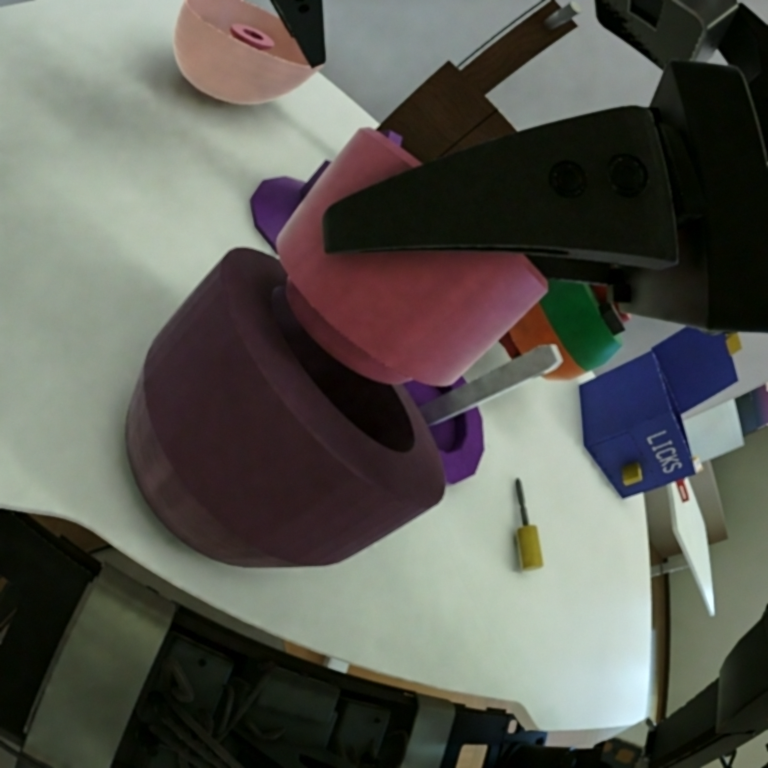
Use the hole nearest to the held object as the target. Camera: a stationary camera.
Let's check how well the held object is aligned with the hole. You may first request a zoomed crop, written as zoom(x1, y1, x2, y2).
zoom(110, 130, 510, 530)
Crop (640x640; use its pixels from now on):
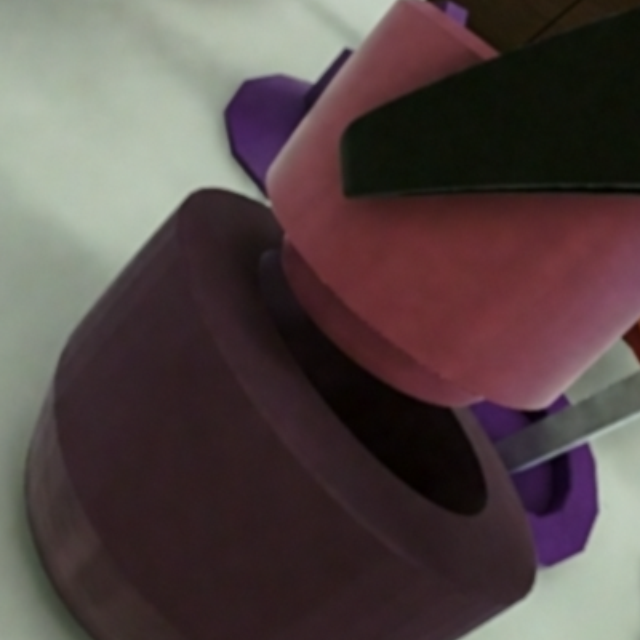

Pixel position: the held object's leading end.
(386, 313)

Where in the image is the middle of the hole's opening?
(382, 375)

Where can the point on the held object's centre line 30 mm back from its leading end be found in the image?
(476, 209)

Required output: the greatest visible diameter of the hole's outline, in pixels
337 px

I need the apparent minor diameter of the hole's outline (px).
98 px

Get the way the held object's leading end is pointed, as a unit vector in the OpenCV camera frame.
[-0.63, 0.65, 0.44]

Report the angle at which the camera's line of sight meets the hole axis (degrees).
74 degrees

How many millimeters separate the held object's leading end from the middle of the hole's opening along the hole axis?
11.3 mm

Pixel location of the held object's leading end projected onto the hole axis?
(419, 344)

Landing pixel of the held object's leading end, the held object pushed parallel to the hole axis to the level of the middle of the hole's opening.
(348, 346)

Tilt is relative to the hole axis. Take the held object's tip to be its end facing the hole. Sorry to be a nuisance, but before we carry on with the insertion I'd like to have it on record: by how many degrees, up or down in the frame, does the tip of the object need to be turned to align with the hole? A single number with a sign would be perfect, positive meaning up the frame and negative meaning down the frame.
+8°

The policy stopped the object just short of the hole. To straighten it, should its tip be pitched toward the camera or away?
Its tip should be pitched toward the camera.

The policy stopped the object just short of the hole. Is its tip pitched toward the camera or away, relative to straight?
Its tip is pitched away from the camera.

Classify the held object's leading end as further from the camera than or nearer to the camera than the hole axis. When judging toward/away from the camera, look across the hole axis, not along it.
nearer
